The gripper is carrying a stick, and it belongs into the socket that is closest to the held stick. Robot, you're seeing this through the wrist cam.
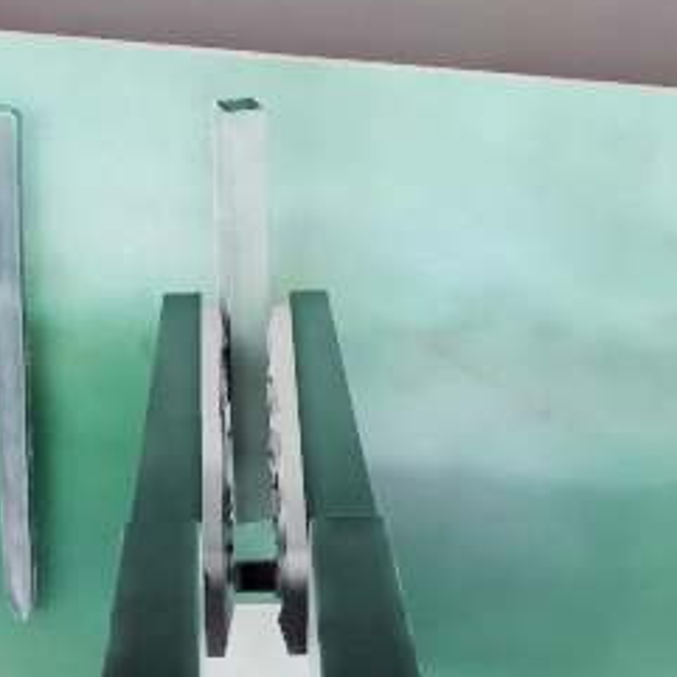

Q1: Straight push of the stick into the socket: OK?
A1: Not yet. Tilt the stick's rear end 3° to the far side, pivoting on its leading end. Roll it 18° clockwise, as seen from its rear end. Move the stick 1.6 mm right. Then guide it straight in.
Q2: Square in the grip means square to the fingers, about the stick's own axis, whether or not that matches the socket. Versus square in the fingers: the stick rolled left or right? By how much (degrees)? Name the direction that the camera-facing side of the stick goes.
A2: Hard to tell from this view: probably between 8° right and 37° right. A closer look or another angle would help.
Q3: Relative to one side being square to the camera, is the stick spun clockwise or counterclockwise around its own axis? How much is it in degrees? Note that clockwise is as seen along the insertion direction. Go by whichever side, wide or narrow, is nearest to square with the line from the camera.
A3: Hard to tell from this view: somewhere between 13° counterclockwise and 41° counterclockwise. A closer look or another angle would help.
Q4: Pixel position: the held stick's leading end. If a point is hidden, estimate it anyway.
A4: (248,511)
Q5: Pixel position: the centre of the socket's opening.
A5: (262,576)
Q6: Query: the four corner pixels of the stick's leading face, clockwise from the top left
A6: (221,504), (261,497), (275,519), (234,527)
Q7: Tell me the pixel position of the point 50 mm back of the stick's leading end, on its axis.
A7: (239,121)
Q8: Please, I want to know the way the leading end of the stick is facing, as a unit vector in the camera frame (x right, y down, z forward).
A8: [0.02, 0.95, 0.30]
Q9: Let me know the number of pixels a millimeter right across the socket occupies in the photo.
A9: 8.1
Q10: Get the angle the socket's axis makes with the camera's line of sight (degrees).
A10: 59°
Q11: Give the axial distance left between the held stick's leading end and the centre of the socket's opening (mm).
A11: 8.9 mm
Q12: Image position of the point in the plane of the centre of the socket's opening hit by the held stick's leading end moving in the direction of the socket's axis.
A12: (250,577)
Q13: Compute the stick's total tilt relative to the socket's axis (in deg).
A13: 3°
